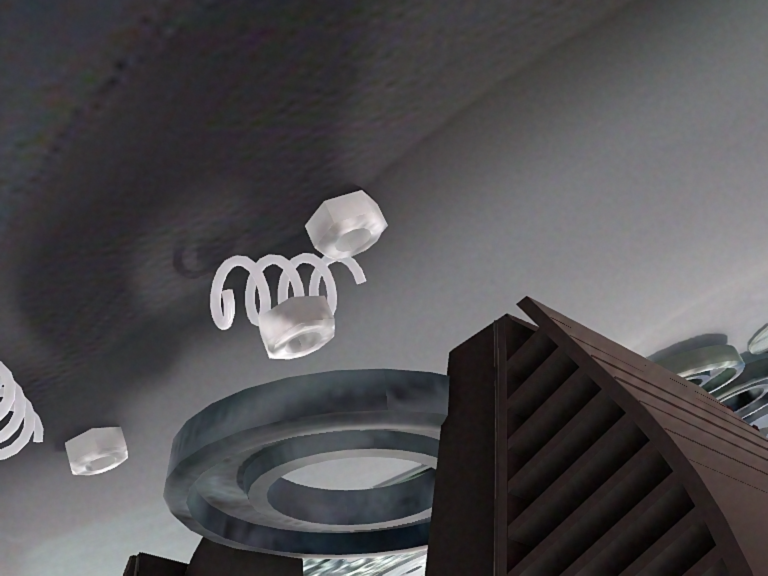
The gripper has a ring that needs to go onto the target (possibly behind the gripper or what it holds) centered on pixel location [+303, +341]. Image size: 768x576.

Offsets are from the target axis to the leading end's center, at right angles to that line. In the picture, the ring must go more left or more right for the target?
More left

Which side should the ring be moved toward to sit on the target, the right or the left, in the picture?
left

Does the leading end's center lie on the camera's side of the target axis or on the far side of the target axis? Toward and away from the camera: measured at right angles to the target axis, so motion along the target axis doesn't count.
far side

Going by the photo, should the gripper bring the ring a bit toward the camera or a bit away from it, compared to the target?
A bit toward the camera, 7.2 mm.

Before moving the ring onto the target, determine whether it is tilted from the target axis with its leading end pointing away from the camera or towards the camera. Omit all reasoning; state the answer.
away

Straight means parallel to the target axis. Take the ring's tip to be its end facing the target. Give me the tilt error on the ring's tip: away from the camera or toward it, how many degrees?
Away from the camera, 8°

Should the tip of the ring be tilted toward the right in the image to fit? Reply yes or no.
no

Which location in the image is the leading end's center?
(356, 456)

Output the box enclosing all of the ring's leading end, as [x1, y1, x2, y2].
[169, 368, 539, 520]

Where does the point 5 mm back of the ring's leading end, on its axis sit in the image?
(358, 493)

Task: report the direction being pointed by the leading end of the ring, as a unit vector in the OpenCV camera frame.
[-0.06, -0.83, 0.55]

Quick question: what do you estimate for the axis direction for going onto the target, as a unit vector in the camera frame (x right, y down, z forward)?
[-0.38, -0.82, 0.43]

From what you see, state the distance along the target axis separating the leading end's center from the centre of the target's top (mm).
14.7 mm

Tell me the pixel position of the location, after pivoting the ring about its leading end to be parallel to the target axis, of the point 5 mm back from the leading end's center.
(371, 492)

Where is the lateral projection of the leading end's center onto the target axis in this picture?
(345, 443)

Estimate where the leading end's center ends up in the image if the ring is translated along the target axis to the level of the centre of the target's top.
(316, 359)
